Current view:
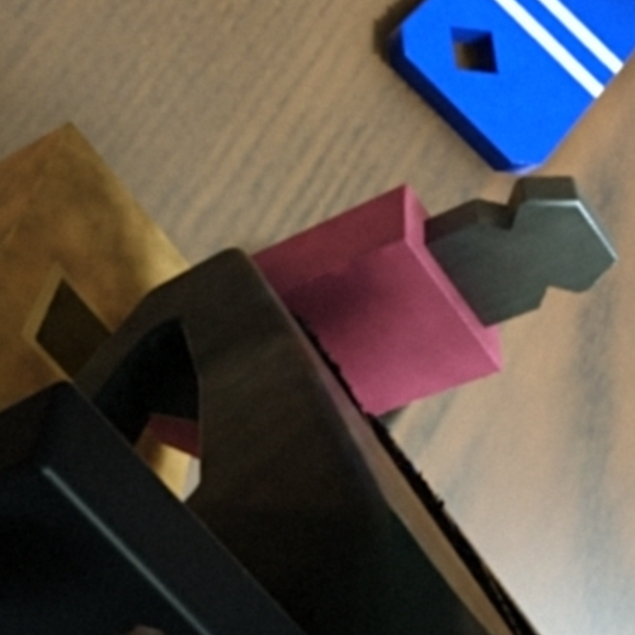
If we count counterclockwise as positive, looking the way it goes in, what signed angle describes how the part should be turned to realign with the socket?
2.6°
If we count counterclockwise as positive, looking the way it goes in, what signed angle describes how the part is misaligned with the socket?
-2.6°
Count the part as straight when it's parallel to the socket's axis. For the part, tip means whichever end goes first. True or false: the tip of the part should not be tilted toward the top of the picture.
False
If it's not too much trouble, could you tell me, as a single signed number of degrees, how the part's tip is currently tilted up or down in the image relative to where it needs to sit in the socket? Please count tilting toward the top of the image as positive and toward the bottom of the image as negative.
-1.9°
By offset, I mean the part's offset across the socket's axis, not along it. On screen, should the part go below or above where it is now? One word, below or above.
above
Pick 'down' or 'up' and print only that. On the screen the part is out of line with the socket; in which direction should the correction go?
up
